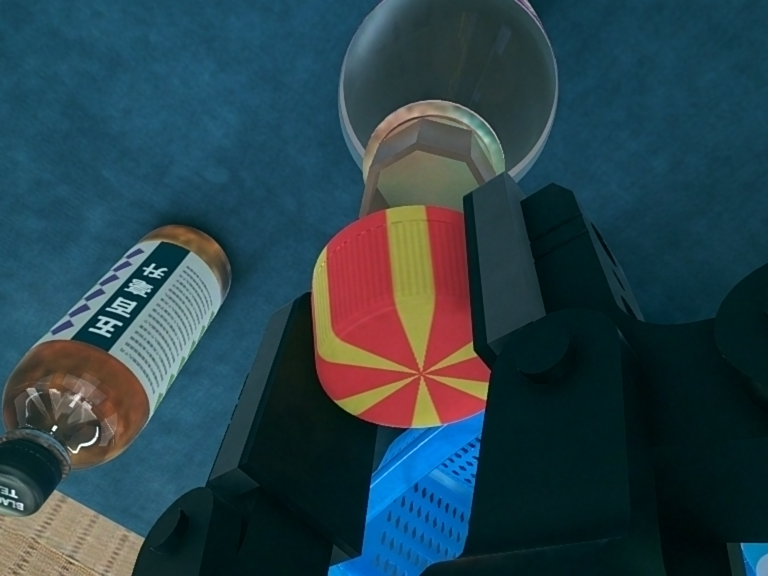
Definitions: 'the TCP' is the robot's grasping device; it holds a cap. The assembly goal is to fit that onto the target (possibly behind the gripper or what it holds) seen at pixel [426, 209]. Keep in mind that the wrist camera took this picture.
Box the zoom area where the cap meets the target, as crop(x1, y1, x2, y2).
crop(220, 20, 580, 380)
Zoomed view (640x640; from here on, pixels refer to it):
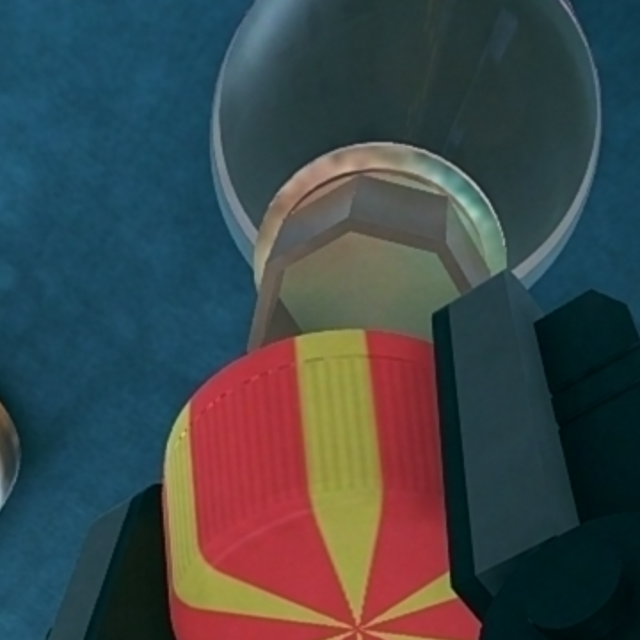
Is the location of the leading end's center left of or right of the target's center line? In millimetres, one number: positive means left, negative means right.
0.1
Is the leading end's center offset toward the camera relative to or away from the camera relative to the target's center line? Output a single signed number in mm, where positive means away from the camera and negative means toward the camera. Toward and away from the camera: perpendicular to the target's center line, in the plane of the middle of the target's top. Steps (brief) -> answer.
Leading end at [342, 469], target at [366, 337]
Gap along the axis ≈ 23.4 mm
Pushed straight on, it lands at [362, 357]
Its miss has a component of 20.5 px away from the camera
Scale that way ≈ 8.56 px/mm
Offset = 20.5 / 8.56 = 2.4 mm
=> 2.4
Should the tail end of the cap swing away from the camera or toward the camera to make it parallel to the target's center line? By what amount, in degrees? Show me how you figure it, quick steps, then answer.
If it were straight, the cap would be seen about 32° from end-on
It's seen about 44° from end-on
Its tail end leans 44 - 32 = 12° away from the camera, so its leading end points toward the camera
=> 12 deg toward
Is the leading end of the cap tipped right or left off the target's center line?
left
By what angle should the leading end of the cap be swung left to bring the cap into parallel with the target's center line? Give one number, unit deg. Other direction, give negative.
-11
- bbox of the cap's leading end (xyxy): [165, 328, 519, 584]
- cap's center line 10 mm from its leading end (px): [350, 553]
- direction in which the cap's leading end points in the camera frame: [-0.04, -0.70, 0.72]
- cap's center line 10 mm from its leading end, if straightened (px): [330, 532]
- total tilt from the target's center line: 16 deg
